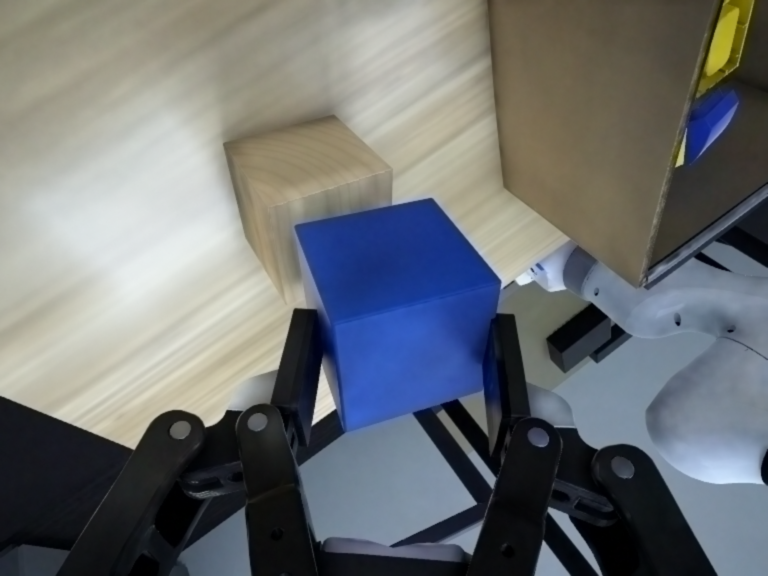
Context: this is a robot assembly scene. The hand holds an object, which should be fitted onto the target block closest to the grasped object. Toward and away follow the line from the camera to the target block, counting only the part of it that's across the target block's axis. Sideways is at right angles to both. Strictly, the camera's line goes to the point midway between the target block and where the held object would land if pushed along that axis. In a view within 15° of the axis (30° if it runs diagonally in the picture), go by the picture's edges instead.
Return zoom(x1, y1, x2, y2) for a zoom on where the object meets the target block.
zoom(180, 80, 540, 440)
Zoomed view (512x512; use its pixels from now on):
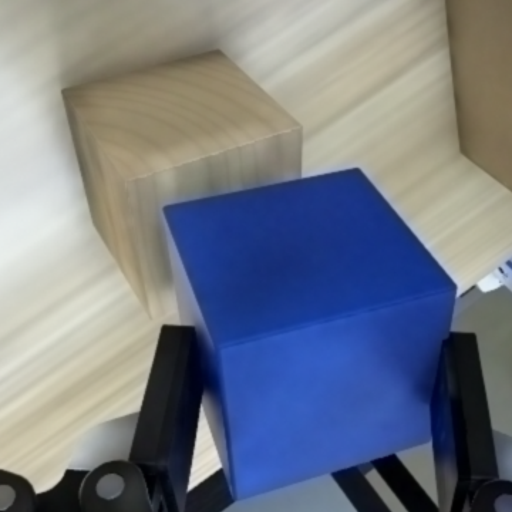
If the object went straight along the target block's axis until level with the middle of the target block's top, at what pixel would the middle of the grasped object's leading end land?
(234, 225)
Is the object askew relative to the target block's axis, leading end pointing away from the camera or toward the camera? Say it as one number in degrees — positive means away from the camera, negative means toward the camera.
10
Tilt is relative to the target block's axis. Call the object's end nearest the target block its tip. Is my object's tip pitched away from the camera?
Yes.
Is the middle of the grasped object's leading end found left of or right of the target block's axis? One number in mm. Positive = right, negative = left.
3
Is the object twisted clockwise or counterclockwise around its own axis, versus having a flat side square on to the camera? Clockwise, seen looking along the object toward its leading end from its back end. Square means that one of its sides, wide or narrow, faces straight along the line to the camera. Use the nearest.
clockwise
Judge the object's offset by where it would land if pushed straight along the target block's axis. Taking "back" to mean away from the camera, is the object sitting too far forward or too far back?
too far back
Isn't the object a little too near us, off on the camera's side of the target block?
No
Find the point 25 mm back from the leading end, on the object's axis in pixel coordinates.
(299, 325)
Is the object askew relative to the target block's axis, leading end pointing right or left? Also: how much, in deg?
right, 8 degrees
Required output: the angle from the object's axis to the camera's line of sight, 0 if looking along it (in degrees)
41 degrees
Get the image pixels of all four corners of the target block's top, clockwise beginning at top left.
(123, 181), (305, 124), (300, 264), (150, 323)
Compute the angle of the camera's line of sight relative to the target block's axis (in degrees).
46 degrees
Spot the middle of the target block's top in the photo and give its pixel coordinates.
(224, 228)
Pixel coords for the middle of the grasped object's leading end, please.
(267, 266)
